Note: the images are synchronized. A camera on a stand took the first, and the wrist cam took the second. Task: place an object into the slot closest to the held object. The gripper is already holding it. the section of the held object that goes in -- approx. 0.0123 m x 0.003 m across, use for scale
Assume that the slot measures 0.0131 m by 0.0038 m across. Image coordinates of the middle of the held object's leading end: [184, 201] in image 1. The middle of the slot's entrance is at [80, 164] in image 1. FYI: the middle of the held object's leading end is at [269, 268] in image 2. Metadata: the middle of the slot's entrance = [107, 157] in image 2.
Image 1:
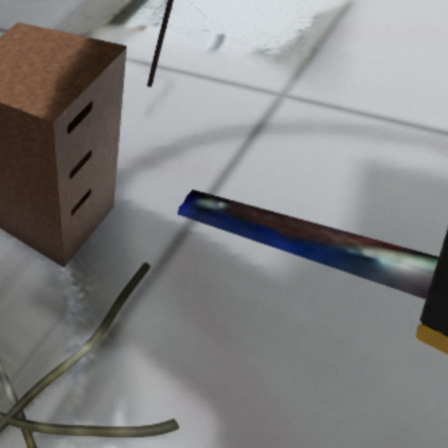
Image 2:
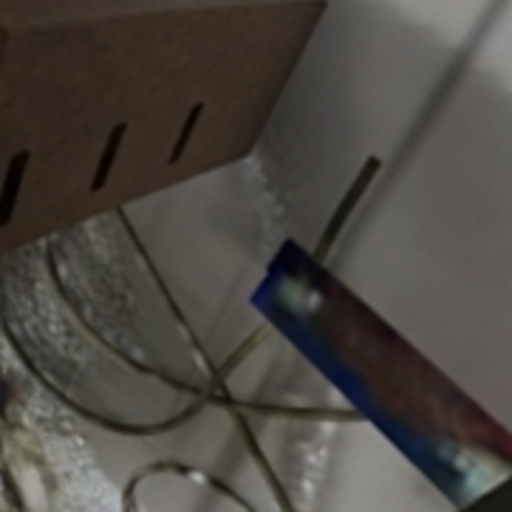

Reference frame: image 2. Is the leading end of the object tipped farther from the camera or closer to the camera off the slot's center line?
farther

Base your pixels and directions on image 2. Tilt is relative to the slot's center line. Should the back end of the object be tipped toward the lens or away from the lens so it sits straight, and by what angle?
Away from the lens, 8°

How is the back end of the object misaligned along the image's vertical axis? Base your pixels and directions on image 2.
Tilted down

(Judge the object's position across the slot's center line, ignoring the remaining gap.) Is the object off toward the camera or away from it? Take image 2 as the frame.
toward

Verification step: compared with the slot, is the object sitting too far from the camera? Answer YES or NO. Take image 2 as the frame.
NO

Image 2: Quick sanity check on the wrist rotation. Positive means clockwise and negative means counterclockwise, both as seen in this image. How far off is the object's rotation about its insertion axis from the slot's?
15°

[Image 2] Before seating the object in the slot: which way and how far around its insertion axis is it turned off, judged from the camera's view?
clockwise 15°
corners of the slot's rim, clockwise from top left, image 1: [91, 148], [91, 156], [69, 180], [69, 173]
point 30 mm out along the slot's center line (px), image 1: [172, 204]
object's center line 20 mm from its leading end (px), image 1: [267, 227]
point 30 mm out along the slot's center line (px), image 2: [252, 271]
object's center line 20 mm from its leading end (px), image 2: [369, 362]
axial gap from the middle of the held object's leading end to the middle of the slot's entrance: 32.1 mm
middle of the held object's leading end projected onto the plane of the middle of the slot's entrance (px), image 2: [111, 145]
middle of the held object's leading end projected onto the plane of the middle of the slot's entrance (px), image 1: [84, 159]

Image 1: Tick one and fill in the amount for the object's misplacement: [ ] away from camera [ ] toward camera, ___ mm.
Away from camera, 1.2 mm

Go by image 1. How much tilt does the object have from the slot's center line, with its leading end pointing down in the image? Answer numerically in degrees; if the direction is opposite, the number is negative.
6
